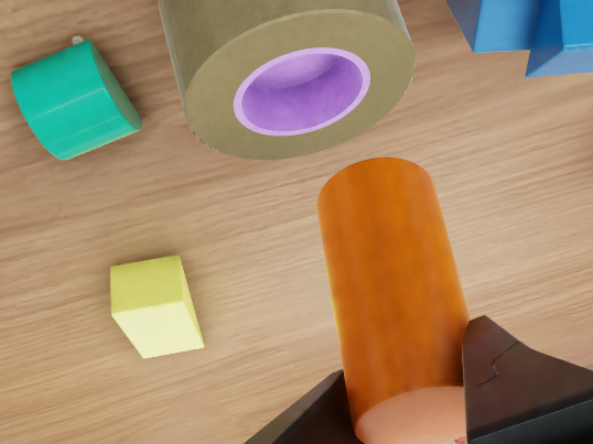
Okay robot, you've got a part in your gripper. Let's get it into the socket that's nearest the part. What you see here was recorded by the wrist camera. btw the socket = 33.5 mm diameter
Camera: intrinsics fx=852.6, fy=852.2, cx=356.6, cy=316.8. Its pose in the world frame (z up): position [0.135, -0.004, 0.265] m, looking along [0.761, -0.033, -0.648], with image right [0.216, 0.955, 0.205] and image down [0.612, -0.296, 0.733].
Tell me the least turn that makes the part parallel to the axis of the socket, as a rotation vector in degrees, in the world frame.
[-4, 14, 2]
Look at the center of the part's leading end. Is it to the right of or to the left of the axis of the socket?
right
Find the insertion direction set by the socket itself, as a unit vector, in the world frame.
[-0.37, 0.00, -0.93]
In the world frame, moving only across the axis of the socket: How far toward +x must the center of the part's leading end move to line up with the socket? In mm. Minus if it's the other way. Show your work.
Move to the right ≈ -9.8 mm, along [-0.01, 1.00, 0.00]
Move away from the viewer ≈ 10.5 mm, along [0.93, 0.01, -0.37]
x: -9.8 × -0.01 + 10.5 × 0.93 = 9.9 mm
So: 9.9
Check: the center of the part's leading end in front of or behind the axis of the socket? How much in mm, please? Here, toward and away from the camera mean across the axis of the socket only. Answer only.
10.5 mm in front
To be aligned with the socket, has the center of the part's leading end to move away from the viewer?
yes
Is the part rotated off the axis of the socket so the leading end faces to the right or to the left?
right
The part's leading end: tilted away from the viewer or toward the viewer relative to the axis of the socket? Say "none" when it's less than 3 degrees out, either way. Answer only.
away
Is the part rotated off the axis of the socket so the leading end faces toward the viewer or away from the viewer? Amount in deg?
14 degrees away
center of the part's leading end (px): (375, 198)
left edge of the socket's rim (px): (243, 113)
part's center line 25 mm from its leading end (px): (393, 281)
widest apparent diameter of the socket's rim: 124 px
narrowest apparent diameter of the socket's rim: 72 px
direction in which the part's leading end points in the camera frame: [-0.15, -0.83, 0.54]
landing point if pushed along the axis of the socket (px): (331, 60)
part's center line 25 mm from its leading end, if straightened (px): (405, 291)
